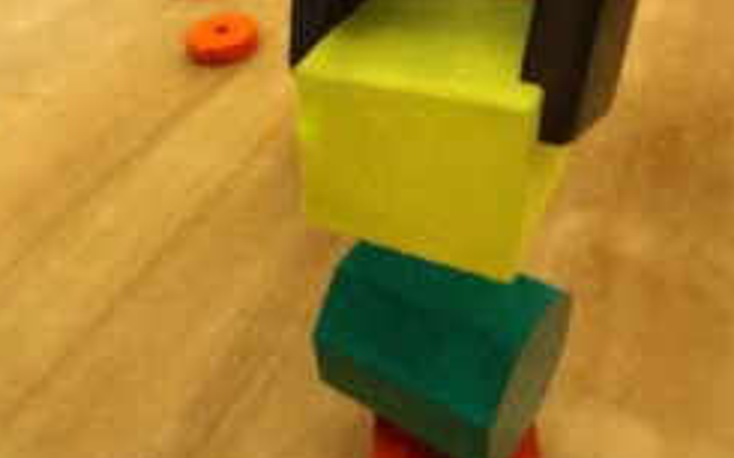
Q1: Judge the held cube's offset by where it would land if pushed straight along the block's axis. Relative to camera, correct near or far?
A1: Far
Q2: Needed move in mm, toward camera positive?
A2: -5 mm
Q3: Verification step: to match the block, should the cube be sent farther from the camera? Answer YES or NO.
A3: YES
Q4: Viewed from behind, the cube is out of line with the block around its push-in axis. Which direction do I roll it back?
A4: Clockwise
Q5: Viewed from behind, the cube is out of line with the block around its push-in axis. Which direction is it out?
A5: Counterclockwise
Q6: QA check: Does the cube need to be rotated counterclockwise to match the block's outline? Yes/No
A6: No
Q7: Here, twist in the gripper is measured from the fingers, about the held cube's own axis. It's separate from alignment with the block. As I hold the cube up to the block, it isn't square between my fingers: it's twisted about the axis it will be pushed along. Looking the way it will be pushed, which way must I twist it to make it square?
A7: Clockwise
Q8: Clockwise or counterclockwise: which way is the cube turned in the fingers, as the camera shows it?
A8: counterclockwise
